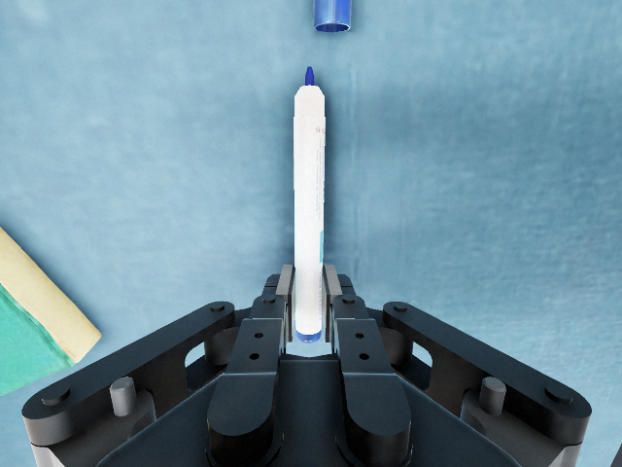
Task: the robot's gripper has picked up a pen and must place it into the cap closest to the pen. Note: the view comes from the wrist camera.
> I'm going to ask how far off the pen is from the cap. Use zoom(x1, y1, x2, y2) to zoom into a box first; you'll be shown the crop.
zoom(250, 0, 400, 150)
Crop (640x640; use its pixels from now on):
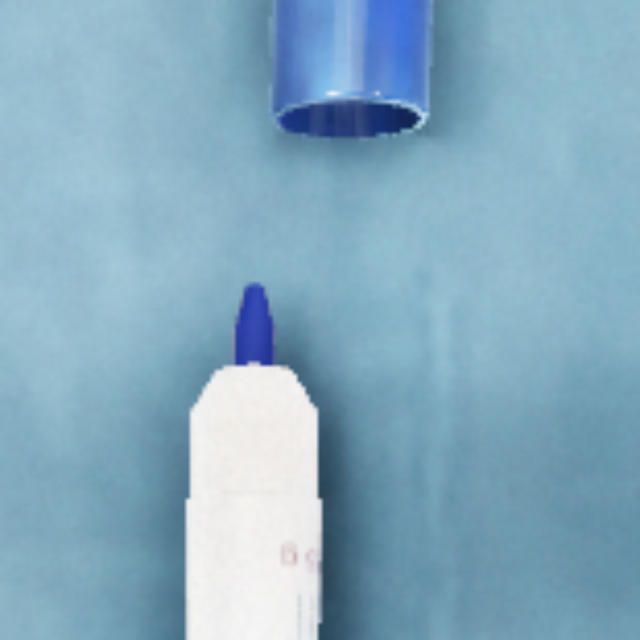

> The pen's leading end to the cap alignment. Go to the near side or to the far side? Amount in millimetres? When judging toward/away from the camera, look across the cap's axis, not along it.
1.5 mm to the near side

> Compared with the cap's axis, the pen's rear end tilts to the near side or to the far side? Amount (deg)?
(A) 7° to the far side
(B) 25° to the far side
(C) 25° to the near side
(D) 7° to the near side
D

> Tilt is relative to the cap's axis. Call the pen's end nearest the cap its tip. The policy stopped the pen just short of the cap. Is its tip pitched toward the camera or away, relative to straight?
Its tip is pitched away from the camera.
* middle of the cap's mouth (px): (348, 120)
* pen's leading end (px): (254, 286)
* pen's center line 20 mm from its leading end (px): (253, 498)
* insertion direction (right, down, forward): [0.00, -0.93, -0.37]
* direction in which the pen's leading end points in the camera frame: [0.01, -0.97, -0.25]

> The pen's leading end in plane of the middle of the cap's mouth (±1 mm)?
no
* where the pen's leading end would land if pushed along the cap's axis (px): (254, 124)
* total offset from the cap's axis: 9.2 mm
